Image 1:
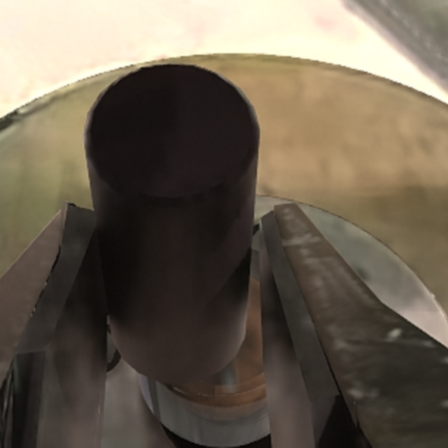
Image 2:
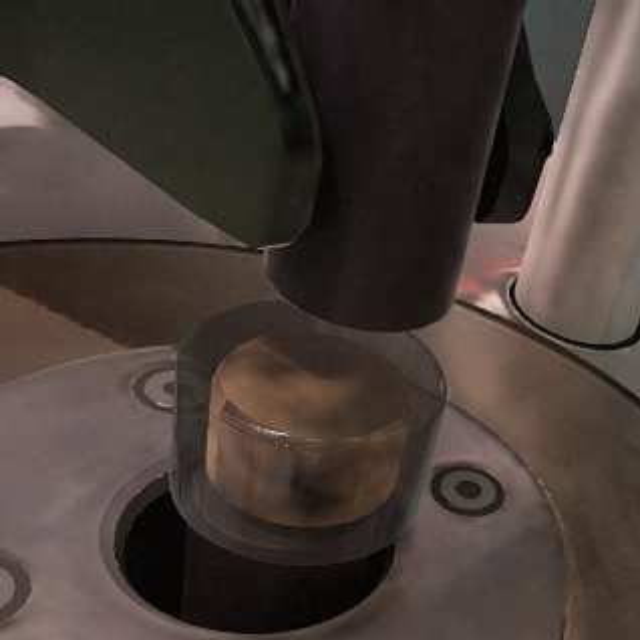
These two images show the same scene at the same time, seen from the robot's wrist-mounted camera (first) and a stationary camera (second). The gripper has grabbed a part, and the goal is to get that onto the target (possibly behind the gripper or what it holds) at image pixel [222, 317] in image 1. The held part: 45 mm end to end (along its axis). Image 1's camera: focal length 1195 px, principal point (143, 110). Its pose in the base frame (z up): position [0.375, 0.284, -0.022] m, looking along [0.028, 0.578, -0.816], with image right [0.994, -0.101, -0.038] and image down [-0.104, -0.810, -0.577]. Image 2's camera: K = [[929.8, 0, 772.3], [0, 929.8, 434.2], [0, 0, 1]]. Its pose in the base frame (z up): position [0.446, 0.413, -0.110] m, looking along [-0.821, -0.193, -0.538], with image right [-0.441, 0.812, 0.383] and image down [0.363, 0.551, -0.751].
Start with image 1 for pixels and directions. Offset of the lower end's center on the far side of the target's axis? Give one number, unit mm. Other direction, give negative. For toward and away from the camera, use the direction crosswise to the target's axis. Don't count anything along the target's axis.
-3.5
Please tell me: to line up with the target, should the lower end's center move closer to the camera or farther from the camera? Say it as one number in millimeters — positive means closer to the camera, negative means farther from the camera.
-3.5
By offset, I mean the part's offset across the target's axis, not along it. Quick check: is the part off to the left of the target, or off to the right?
It's off to the left.
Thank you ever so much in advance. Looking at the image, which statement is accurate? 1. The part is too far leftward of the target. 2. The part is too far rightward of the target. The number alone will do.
1
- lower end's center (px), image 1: (178, 322)
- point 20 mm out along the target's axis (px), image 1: (224, 246)
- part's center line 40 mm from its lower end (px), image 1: (172, 154)
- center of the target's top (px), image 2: (322, 361)
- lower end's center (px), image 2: (362, 284)
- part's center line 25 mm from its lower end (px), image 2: (404, 46)
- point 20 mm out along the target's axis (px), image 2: (350, 181)
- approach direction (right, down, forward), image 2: [-0.38, 0.75, 0.54]
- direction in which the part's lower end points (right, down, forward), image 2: [-0.39, 0.75, 0.54]
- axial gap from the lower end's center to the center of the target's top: 5.8 mm
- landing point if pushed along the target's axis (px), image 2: (354, 330)
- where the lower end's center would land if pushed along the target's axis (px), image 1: (178, 340)
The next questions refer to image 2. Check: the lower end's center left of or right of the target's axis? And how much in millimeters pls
right, 2.5 mm
